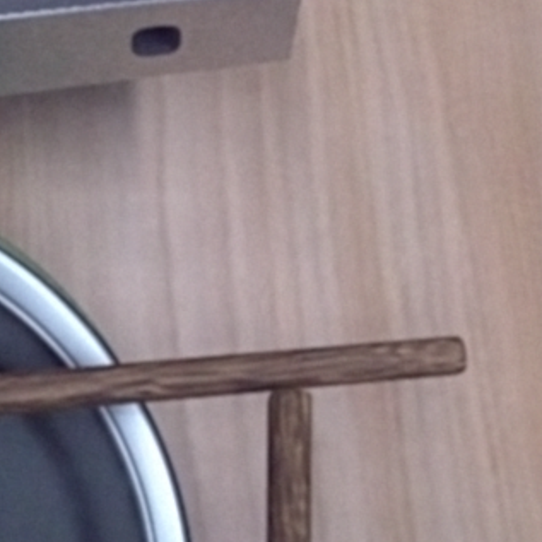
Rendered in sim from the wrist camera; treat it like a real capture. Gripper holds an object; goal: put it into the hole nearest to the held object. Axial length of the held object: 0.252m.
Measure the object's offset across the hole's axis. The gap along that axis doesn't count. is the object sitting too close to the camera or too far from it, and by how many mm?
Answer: too far from the camera, 9.9 mm

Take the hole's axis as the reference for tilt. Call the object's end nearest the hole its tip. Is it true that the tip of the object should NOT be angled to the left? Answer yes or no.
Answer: no

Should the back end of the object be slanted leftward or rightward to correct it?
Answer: It should be slanted rightward.

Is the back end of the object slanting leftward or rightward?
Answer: It slants leftward.

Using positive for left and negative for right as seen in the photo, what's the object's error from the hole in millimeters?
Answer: -8.5 mm

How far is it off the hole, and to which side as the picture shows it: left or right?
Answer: 8.5 mm to the right
